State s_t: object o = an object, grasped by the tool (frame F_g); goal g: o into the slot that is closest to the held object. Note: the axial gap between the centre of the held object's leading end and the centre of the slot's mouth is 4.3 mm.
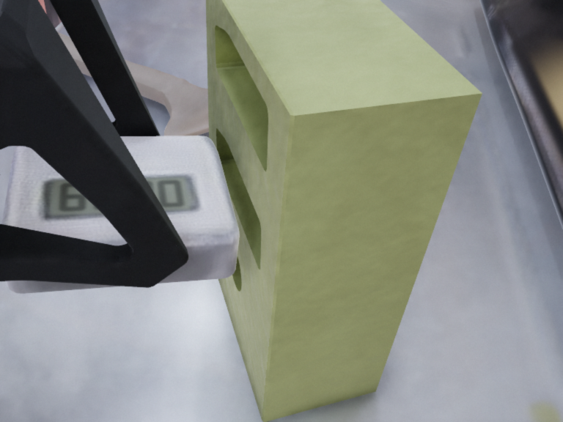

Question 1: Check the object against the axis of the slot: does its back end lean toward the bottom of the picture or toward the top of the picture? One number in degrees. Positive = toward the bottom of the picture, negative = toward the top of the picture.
-6
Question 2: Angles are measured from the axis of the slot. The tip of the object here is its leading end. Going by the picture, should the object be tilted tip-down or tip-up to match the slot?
tip-up
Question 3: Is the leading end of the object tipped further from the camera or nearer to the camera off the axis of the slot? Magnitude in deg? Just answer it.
0°
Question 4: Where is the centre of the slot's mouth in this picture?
(236, 188)
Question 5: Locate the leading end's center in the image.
(224, 195)
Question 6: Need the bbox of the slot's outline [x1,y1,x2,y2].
[216, 128, 261, 268]
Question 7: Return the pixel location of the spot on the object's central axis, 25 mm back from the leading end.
(140, 198)
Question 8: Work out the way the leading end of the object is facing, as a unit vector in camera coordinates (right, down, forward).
[0.96, -0.05, 0.28]
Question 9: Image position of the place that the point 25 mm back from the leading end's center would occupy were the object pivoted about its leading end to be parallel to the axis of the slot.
(141, 208)
